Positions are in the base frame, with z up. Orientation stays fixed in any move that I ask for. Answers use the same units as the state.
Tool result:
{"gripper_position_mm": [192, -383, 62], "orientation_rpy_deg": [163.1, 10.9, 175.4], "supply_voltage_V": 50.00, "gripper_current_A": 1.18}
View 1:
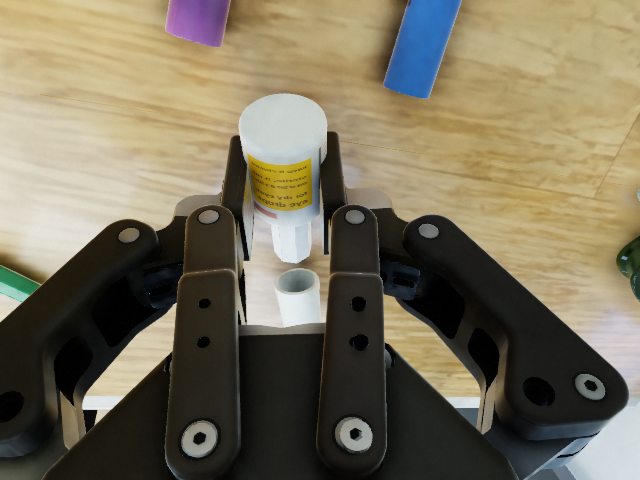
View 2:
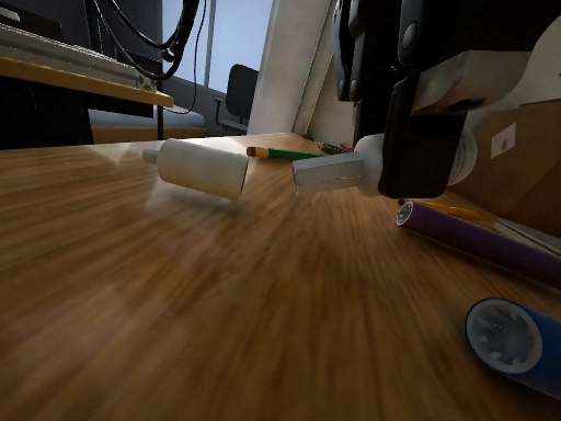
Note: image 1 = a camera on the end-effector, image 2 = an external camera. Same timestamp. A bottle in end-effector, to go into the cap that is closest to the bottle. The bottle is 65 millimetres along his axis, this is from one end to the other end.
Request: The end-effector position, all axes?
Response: [192, -383, 62]
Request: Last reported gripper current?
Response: 1.18 A
